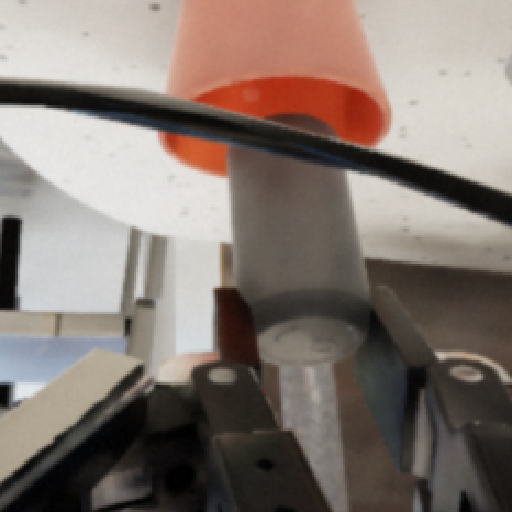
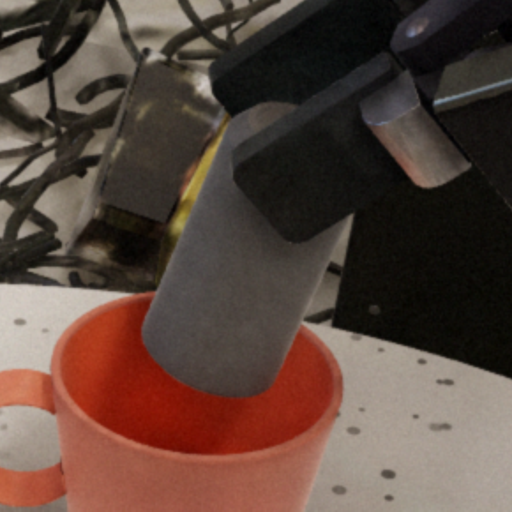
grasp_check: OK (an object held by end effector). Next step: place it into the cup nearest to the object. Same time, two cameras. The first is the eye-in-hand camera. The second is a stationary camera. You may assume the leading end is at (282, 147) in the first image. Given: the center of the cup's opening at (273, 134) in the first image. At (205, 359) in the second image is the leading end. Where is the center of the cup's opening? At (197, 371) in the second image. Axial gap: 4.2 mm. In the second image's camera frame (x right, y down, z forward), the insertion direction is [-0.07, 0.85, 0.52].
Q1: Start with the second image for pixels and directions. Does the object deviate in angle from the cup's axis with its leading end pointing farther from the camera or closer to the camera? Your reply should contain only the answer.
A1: Closer

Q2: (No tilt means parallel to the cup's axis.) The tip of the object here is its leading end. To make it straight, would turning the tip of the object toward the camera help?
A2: No

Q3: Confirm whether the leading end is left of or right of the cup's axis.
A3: Right

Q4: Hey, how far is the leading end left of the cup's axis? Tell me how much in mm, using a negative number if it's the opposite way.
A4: -1.4

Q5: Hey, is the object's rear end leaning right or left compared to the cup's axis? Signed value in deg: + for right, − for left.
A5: 15

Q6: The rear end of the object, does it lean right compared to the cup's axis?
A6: Yes

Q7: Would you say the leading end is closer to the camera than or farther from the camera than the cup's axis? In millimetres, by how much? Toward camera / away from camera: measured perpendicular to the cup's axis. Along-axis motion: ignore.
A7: Closer, 1.8 mm

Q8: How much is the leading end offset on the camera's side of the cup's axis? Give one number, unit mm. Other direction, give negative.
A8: 1.8

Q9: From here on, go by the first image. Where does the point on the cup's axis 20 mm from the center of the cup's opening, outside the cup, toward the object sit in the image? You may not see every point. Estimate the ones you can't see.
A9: (277, 209)

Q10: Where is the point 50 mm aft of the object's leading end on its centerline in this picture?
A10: (306, 329)

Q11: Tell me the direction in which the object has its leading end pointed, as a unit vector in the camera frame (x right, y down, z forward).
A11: [-0.01, -0.80, 0.60]

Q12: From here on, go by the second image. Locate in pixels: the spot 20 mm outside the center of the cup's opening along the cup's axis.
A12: (205, 286)

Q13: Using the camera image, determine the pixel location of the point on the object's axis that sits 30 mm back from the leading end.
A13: (260, 235)

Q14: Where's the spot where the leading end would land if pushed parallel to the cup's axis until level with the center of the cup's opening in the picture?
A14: (203, 377)

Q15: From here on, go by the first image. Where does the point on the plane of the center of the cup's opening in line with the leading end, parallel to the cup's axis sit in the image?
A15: (281, 132)

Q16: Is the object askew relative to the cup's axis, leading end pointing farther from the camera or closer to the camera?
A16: Farther

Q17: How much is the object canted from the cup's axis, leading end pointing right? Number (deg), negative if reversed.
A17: -3
